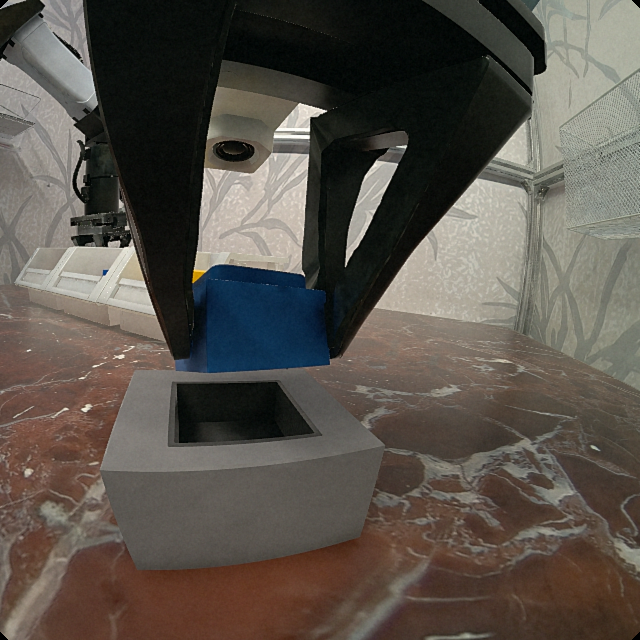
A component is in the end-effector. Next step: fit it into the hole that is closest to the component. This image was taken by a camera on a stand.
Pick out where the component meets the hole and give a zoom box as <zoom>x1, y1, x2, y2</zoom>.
<zoom>110, 220, 380, 490</zoom>
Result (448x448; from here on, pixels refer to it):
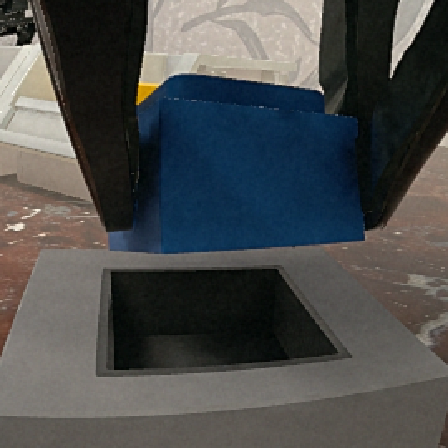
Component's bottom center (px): (226, 247)
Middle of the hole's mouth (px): (208, 310)
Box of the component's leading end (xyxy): [108, 240, 366, 254]
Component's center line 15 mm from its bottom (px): (222, 155)
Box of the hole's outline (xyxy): [106, 268, 340, 370]
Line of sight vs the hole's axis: 62.6 deg
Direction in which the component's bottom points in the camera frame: [0.06, 0.99, -0.12]
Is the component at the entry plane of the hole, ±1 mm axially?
No
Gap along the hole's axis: 10.7 mm
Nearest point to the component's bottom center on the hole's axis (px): (209, 250)
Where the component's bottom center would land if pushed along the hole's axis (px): (223, 306)
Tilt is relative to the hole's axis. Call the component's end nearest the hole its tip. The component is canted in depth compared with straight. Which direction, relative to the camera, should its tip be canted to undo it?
Away from the camera
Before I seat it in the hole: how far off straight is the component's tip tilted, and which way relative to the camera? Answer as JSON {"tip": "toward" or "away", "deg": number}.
{"tip": "toward", "deg": 19.1}
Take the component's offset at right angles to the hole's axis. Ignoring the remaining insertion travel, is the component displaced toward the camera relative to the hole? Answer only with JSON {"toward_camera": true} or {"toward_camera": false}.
{"toward_camera": false}
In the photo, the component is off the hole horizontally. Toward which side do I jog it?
The left side
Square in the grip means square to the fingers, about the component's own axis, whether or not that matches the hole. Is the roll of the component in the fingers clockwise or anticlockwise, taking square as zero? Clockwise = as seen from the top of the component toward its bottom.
Anticlockwise
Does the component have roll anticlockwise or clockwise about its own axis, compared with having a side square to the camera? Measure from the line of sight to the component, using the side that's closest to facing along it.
Anticlockwise
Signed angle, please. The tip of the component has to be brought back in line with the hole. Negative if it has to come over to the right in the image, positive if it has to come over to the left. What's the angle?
5.5°
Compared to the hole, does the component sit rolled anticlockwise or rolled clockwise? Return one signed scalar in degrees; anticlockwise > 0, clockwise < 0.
+14.6
